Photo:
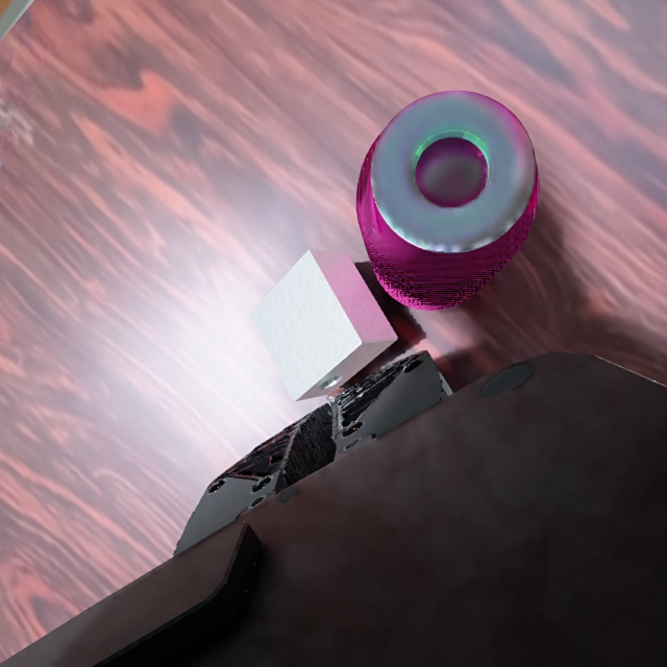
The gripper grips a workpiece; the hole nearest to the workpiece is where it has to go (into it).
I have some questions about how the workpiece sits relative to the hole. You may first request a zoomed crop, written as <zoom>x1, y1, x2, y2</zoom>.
<zoom>270, 340, 380, 450</zoom>
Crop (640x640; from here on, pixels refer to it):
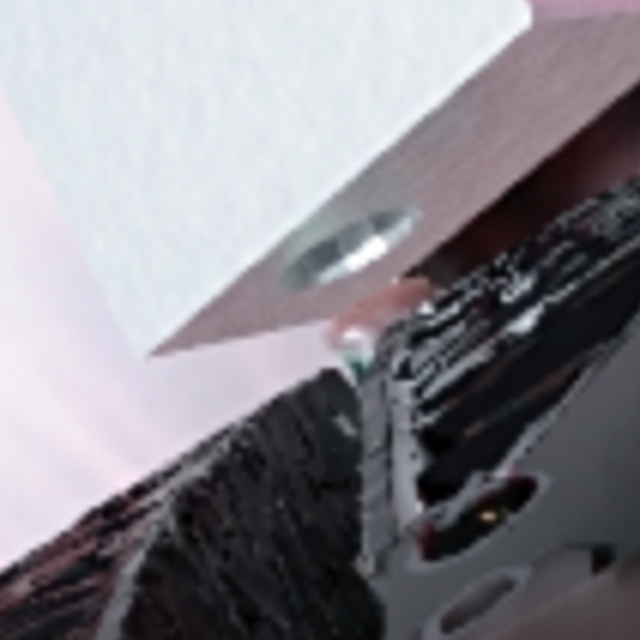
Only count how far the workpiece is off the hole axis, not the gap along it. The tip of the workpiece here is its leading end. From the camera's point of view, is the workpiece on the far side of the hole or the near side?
The far side
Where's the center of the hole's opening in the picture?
[349, 249]
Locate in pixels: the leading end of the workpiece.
[373, 308]
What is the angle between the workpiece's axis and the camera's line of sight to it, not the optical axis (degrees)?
78
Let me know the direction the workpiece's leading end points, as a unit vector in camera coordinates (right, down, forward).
[-0.48, -0.82, 0.30]
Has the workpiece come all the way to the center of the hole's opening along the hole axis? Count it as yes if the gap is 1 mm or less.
no
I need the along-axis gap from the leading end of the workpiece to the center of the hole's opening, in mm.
2.9
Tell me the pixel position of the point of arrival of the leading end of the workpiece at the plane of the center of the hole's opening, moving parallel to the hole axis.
[350, 264]
